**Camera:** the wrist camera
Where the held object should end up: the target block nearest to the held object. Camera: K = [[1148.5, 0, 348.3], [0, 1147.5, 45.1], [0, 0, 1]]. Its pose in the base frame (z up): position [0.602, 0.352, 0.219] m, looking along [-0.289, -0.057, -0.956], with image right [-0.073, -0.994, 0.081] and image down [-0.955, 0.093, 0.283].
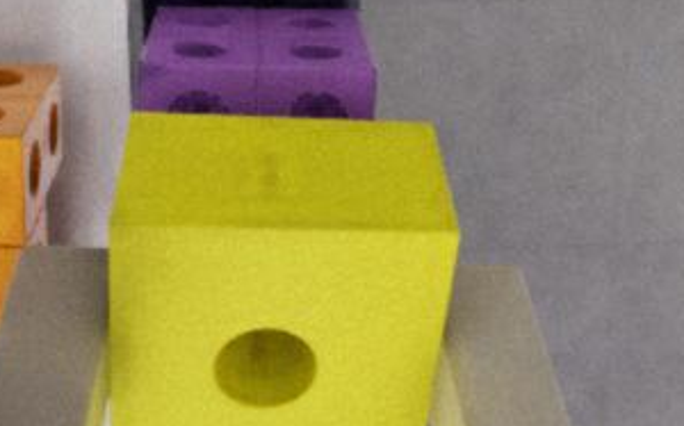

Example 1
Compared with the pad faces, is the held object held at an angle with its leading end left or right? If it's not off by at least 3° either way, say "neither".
neither
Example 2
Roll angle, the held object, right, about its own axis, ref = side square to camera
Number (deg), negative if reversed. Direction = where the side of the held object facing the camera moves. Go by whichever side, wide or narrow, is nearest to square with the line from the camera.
4.1
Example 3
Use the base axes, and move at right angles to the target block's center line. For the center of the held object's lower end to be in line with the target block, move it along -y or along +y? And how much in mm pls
3 mm +y
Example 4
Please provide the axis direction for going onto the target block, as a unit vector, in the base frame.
[0.00, 0.00, -1.00]
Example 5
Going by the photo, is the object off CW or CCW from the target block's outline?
It's off 2.1° CW.
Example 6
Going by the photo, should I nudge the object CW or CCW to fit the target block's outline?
Nudge it 2.1° CCW.
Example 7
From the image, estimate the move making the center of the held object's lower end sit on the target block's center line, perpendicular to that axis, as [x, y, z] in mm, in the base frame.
[0.4, 3.1, 0.0]
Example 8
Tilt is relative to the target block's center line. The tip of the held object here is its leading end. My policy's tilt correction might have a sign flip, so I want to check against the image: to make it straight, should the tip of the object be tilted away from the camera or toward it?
The tip should be tilted away from the camera.
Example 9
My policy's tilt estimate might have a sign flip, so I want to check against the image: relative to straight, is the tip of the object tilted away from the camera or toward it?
The tip is tilted toward the camera.
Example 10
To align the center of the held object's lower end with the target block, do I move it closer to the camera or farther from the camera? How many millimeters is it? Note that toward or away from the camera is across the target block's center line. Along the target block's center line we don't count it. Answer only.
0 mm
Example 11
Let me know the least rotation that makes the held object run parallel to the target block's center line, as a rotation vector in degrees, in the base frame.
[1, 11, 0]
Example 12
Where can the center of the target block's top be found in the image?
(255, 224)
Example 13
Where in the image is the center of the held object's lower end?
(274, 245)
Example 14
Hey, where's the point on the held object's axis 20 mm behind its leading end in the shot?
(275, 324)
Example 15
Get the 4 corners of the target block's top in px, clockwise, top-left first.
(136, 63), (378, 66), (363, 369), (140, 371)
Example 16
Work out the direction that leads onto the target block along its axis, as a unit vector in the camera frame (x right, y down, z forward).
[-0.08, -0.28, 0.96]
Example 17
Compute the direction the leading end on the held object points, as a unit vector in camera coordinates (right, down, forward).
[-0.07, -0.46, 0.88]
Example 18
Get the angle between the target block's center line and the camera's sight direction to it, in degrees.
25.3
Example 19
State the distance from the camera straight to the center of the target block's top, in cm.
20.9 cm
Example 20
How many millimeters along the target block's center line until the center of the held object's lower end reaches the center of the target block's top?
9 mm
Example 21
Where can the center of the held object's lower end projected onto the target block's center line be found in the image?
(256, 245)
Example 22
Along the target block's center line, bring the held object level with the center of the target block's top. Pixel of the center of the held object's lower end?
(273, 224)
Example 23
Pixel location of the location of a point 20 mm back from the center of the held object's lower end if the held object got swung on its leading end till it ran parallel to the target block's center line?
(276, 303)
